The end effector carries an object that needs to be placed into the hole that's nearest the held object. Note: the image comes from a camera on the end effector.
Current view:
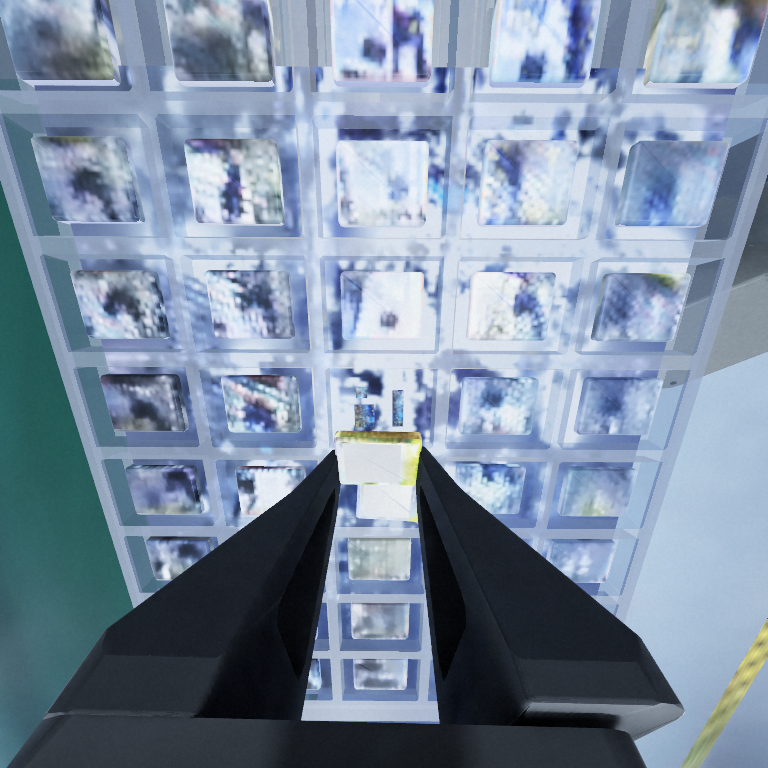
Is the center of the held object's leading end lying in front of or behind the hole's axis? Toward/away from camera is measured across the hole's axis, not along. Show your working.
Leading end at [378, 454], hole at [381, 410]
Gap along the axis ≈ 11.3 mm
Pushed straight in, it lands at [378, 441]
Its miss has a component of 31.1 px away from the viewer
Scale that way ≈ 2.12 px/mm
Offset = 31.1 / 2.12 = 14.7 mm
Answer: Behind
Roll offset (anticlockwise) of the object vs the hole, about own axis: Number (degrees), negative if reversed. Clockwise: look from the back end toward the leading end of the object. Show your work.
Across its leading end, its midline runs from [338, 453] to [418, 454]
Matched to the hole, that would run from [338, 453] to [418, 454]
So it's rolled about 0°
Answer: 0
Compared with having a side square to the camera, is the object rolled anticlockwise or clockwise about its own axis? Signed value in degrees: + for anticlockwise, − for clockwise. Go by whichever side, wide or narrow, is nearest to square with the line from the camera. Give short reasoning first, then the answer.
Across its leading end, its midline runs from [338, 453] to [418, 454]
Square to the camera, that would run from [338, 452] to [418, 455]
So it's rolled about 2° anticlockwise
Answer: 2
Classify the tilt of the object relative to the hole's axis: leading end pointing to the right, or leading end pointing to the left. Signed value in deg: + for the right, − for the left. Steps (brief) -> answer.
Leading end at [378, 454]
10 mm back along its center line: [377, 474]
If it were straight, that would be at [377, 468]
The difference has a component of 0.1 px to the left
At about 2.71 px/mm, that's 0.1 / 2.71 = 0.0 mm
Its back end leans asin(0.0 / 10) = 0° that way
Answer: 0
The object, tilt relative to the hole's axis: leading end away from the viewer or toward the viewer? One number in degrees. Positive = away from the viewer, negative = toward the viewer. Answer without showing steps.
-18
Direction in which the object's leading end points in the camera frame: [0.02, -0.54, 0.84]
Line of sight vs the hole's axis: 20°
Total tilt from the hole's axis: 18°
